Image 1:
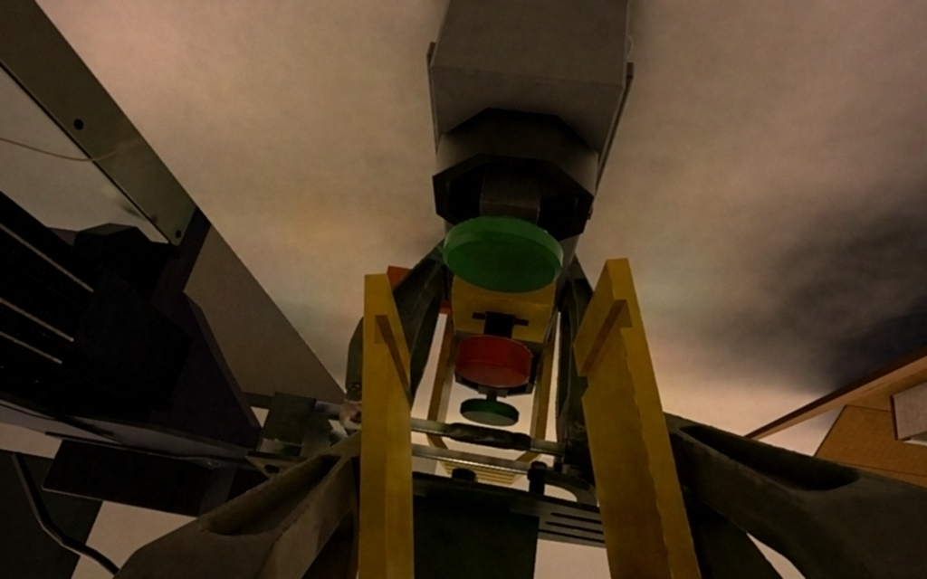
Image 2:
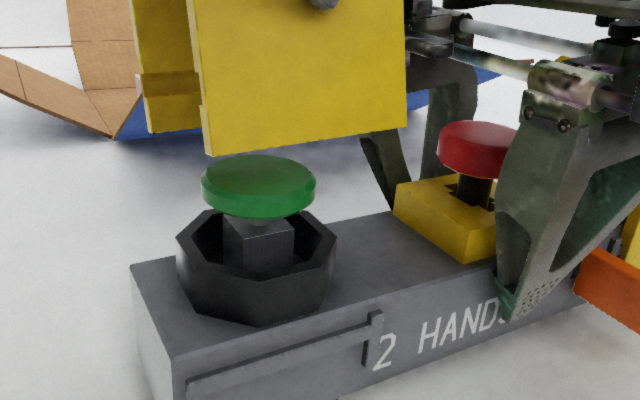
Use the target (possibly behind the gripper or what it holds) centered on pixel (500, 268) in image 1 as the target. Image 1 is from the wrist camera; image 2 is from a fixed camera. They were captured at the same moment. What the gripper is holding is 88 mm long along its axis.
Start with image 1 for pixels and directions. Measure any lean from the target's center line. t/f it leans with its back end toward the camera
true
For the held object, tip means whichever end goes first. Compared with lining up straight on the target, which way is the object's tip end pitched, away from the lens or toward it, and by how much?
Away from the lens, 2°
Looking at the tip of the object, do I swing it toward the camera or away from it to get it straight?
Toward
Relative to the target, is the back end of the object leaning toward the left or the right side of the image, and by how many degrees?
Toward the right side, 13 degrees
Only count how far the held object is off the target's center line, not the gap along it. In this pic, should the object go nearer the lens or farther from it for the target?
Nearer
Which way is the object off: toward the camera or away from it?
Away from the camera, 1.7 mm.
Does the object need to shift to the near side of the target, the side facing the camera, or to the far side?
near
